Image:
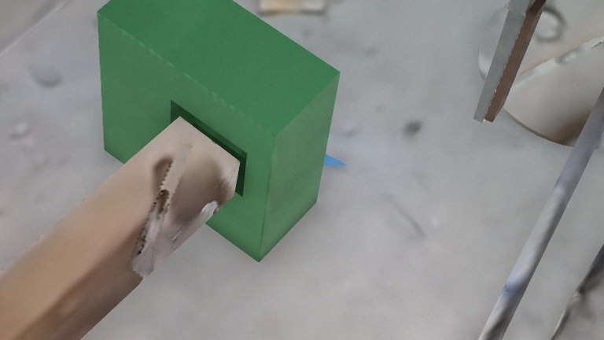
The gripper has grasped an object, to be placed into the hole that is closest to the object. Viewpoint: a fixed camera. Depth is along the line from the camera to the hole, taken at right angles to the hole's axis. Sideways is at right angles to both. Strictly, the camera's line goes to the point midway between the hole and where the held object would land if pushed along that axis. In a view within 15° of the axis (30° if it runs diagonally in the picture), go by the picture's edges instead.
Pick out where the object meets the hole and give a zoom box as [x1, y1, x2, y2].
[20, 40, 320, 340]
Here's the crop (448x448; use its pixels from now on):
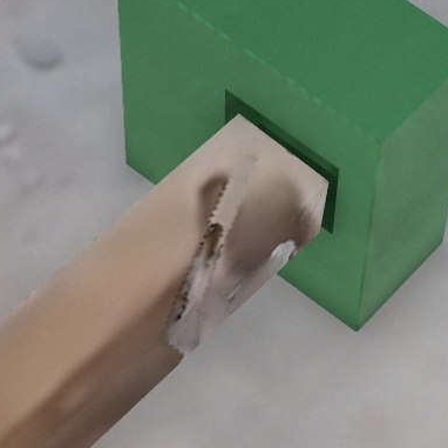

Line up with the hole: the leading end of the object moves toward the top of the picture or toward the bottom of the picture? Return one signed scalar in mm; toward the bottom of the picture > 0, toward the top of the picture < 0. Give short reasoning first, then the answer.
Leading end at (281, 172), hole at (279, 162)
Gap along the axis ≈ 1.1 mm
Pushed straight in, it lands at (284, 169)
Its miss has a component of 8.0 px toward the bottom of the picture
Scale that way ≈ 4.51 px/mm
Offset = 8.0 / 4.51 = 1.8 mm
=> -1.8

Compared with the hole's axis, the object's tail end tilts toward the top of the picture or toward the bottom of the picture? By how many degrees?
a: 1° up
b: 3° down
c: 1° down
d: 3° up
d
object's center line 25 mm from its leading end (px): (202, 238)
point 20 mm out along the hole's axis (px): (220, 219)
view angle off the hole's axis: 63°
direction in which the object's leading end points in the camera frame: [0.64, -0.58, 0.50]
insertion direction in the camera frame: [0.61, -0.62, 0.49]
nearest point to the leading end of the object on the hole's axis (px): (276, 165)
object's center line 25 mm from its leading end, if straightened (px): (206, 243)
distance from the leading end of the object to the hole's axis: 1.9 mm
